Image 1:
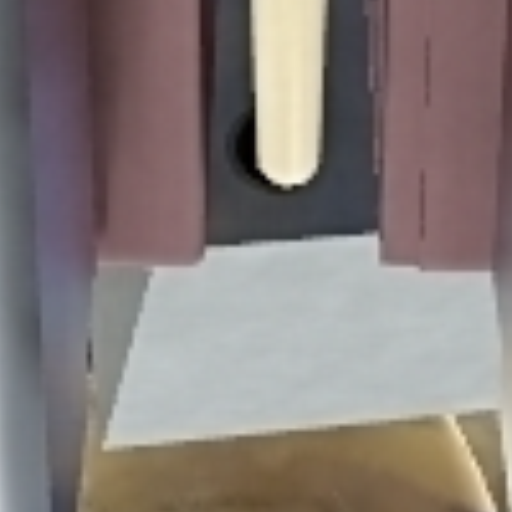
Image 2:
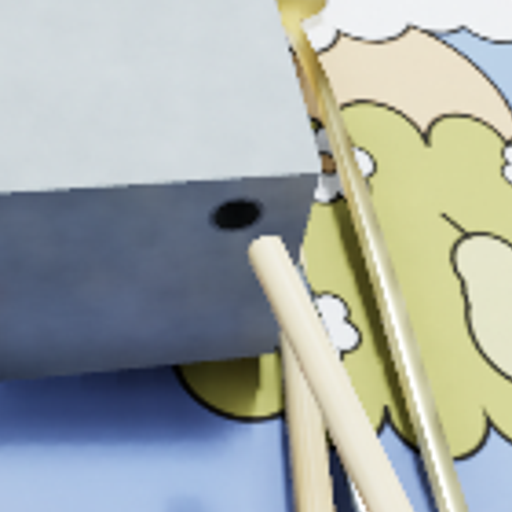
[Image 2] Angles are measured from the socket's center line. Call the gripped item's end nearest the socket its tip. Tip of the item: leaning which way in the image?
Left
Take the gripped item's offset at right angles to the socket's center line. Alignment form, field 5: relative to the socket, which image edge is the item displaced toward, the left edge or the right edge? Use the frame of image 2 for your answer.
Right edge
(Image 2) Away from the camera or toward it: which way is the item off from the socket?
toward
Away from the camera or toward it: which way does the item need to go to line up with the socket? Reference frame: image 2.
away
